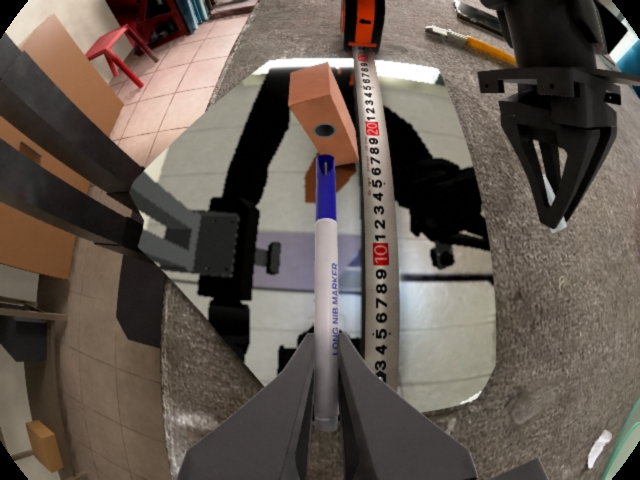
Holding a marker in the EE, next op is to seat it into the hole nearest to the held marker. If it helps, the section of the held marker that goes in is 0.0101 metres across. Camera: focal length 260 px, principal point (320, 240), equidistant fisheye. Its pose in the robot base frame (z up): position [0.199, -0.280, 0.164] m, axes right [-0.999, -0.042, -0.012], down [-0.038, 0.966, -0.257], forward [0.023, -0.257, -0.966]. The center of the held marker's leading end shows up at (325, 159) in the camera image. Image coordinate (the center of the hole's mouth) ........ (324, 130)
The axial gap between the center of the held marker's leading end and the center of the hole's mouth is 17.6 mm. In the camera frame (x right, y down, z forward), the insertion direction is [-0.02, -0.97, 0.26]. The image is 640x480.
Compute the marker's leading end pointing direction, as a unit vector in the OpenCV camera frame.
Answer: [0.00, -0.93, 0.36]
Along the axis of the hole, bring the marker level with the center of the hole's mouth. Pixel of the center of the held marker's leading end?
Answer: (324, 134)
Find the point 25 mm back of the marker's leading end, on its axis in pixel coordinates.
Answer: (325, 198)
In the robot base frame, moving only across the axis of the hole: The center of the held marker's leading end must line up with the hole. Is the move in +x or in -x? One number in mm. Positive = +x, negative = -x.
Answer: -0.1
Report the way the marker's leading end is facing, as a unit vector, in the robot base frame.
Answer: [0.04, -0.99, -0.11]
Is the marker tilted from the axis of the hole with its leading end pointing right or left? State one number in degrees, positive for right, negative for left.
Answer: +1
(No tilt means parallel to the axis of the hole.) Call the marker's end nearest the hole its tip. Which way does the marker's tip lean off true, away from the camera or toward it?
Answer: Away
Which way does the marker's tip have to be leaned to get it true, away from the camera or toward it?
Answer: Toward
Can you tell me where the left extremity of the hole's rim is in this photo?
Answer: (314, 131)
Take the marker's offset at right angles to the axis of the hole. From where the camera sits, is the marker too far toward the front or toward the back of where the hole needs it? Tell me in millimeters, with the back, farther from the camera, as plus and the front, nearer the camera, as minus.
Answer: +3.9 mm
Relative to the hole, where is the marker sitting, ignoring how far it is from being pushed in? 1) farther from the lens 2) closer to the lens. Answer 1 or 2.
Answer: 1
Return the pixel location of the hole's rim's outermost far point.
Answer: (324, 136)
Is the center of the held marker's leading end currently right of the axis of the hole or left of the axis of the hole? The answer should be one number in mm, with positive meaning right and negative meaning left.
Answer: -0.2
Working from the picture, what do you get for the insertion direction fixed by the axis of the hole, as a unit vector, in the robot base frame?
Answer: [0.07, -1.00, 0.00]
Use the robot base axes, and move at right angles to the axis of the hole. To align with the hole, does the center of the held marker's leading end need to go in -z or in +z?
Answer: +z
